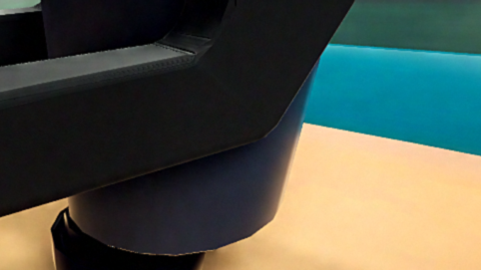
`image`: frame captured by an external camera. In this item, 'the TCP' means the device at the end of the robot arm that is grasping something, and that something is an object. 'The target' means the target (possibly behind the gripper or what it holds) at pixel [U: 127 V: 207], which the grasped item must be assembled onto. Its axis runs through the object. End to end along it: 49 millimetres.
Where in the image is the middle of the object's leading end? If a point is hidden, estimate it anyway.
(166, 195)

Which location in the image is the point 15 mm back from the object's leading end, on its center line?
(171, 96)

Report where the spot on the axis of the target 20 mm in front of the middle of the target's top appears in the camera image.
(134, 72)

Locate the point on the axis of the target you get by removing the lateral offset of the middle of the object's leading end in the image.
(127, 199)

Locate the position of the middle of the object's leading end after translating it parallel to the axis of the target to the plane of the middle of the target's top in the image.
(165, 204)

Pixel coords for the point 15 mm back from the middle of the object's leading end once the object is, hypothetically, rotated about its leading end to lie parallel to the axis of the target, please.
(179, 94)

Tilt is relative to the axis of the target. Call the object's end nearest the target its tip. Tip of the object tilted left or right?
Right

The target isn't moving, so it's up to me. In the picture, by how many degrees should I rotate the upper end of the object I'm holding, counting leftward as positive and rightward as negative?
-4°

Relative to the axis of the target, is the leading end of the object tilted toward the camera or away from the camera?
Away

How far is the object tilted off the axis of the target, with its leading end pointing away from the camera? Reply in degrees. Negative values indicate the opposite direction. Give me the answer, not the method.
+2
